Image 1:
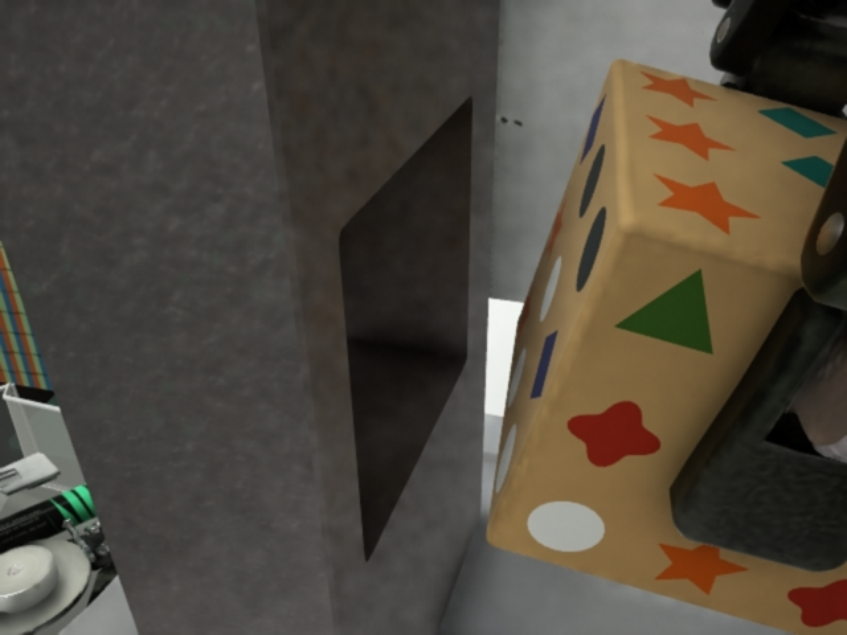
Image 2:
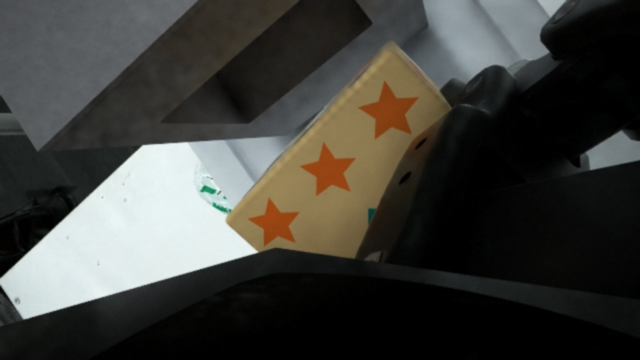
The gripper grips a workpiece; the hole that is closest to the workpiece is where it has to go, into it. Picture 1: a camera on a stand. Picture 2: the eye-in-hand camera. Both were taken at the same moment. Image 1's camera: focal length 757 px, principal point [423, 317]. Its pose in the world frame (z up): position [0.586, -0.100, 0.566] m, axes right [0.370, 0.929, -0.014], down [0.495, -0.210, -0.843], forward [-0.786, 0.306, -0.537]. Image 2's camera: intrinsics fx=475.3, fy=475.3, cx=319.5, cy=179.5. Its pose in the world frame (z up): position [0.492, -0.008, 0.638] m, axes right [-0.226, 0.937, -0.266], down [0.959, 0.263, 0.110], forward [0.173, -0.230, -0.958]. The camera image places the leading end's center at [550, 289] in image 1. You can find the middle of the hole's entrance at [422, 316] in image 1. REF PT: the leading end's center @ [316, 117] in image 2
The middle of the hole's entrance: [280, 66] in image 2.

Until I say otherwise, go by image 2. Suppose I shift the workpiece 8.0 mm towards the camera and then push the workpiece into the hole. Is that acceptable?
No. That move goes the wrong way. Swing the workpiece's tail end 11.2° left and 11.3° towards the camera, pivoting on its leading end. Roll it 2.1° clockwise, as seen from its tail end. Shift the workpiece 8.0 mm away from the camera. Then push it straight in.
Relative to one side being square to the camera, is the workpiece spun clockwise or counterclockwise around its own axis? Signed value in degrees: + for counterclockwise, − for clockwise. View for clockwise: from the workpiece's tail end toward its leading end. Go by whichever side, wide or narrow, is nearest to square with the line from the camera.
+13.7
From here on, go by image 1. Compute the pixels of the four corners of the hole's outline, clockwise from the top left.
[472, 93], [467, 360], [365, 567], [337, 232]
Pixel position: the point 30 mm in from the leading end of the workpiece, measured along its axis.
[736, 341]
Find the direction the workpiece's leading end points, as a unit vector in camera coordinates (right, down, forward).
[-0.96, -0.27, 0.03]
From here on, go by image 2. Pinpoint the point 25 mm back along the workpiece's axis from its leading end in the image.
[378, 177]
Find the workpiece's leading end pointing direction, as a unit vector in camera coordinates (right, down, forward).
[-0.72, -0.68, -0.12]
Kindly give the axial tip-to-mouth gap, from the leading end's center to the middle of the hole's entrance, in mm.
20.7 mm
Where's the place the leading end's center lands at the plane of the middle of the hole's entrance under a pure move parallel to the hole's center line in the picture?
[276, 59]
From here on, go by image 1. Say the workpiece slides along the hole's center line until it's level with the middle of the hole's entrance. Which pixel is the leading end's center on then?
[425, 270]
